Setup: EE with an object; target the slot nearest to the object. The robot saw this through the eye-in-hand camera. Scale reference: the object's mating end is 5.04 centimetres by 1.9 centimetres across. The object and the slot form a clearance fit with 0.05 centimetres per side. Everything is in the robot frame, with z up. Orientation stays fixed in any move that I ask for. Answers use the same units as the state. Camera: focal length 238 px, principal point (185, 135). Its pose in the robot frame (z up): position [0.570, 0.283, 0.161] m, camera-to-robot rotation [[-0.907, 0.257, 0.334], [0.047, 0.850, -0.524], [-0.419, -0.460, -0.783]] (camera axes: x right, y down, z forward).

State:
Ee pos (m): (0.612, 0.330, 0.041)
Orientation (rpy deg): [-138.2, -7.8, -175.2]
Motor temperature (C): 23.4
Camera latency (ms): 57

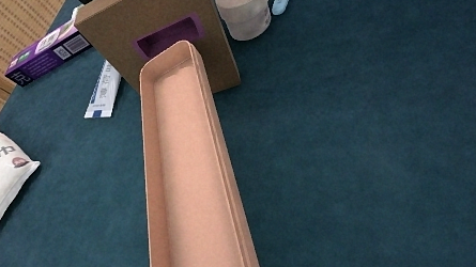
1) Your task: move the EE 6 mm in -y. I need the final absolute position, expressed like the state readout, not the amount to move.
(0.612, 0.324, 0.041)
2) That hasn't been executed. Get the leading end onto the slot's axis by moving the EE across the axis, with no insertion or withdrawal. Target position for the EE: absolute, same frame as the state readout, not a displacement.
(0.610, 0.330, 0.045)
